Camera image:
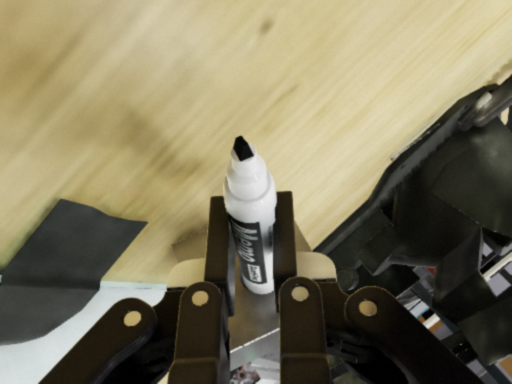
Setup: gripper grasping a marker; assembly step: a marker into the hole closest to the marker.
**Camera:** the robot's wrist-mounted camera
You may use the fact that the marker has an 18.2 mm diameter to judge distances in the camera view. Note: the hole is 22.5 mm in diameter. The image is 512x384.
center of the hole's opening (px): (261, 271)
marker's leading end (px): (262, 275)
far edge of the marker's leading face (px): (260, 257)
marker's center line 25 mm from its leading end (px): (259, 258)
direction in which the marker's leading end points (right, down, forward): [0.06, 0.46, 0.88]
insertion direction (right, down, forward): [0.05, 0.52, 0.85]
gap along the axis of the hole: 2.2 mm
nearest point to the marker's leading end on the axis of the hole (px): (261, 269)
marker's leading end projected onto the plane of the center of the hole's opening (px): (262, 277)
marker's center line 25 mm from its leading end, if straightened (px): (260, 254)
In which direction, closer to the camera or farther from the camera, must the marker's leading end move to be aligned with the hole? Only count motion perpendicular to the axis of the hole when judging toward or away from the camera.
farther
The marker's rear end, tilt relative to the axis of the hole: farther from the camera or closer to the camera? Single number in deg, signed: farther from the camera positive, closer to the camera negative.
-4
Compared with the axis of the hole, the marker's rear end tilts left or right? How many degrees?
1° left
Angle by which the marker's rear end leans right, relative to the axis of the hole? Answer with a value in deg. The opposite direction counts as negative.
-1
